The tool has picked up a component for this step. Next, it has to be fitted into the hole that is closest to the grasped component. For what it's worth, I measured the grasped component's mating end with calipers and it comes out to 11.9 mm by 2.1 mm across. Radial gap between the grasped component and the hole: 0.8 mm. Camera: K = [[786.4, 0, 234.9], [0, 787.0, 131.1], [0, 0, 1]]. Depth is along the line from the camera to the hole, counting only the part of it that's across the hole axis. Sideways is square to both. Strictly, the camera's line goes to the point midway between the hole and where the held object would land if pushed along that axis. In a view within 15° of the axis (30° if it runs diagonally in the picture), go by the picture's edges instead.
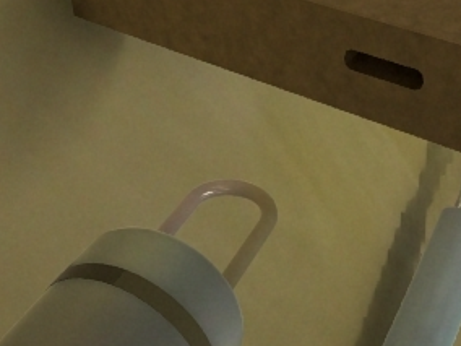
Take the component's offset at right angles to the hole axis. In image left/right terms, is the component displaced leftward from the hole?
Yes
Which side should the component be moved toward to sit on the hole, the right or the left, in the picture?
right
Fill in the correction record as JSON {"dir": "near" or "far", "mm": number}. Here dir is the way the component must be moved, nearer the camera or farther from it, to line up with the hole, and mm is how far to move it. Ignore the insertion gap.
{"dir": "far", "mm": 0.8}
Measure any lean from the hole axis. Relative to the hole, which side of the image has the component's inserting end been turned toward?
Left
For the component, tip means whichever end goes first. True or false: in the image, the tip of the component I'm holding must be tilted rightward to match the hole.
True
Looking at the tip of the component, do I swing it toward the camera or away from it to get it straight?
Toward
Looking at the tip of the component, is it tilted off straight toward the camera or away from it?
Away
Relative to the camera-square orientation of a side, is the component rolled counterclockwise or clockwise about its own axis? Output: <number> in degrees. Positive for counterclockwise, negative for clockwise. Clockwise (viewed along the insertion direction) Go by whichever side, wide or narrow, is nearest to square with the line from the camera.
27
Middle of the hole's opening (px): (382, 69)
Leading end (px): (249, 185)
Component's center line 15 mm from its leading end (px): (192, 260)
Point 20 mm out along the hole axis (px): (319, 135)
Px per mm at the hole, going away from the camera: 5.2
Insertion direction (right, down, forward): [0.56, -0.51, 0.66]
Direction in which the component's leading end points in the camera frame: [0.43, -0.50, 0.75]
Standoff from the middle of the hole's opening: 35.8 mm
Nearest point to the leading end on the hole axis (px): (258, 199)
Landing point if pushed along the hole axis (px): (375, 57)
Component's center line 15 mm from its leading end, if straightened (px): (175, 259)
